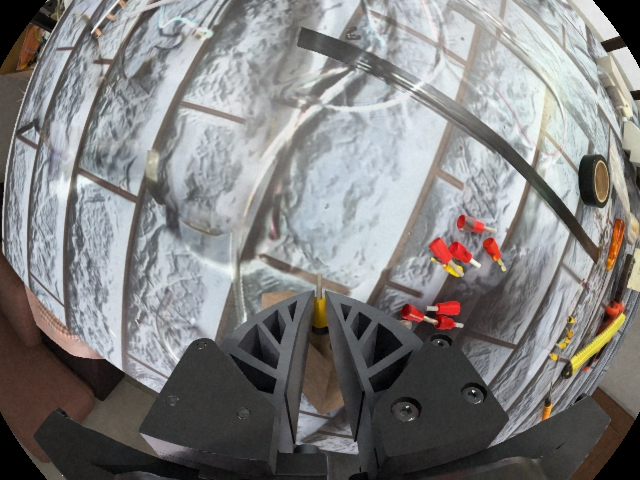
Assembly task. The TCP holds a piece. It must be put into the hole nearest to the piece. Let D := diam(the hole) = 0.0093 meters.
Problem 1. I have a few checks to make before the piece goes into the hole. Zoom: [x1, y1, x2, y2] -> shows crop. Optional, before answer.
[280, 270, 380, 370]
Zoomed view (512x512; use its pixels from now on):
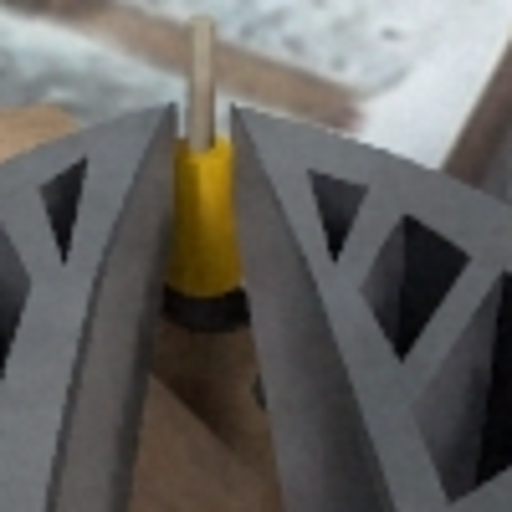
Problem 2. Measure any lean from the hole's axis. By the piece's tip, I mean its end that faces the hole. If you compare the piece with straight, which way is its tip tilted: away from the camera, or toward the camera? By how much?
Away from the camera, 4.6 degrees
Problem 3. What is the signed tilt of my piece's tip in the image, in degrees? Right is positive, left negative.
7.6°
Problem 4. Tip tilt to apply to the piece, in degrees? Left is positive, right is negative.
+7.6°
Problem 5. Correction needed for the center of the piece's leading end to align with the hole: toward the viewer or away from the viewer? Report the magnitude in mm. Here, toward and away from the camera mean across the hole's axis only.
Toward, 0.3 mm
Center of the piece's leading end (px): x=203, y=274
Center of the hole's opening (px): x=206, y=302
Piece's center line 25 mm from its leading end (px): x=198, y=44
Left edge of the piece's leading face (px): x=162, y=273
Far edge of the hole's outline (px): x=209, y=278
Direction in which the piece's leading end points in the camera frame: [0.02, 0.96, 0.27]
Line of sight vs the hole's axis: 58.4°
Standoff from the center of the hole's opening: 2.9 mm
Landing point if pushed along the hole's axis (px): x=200, y=299
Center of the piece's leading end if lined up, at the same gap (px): x=209, y=277
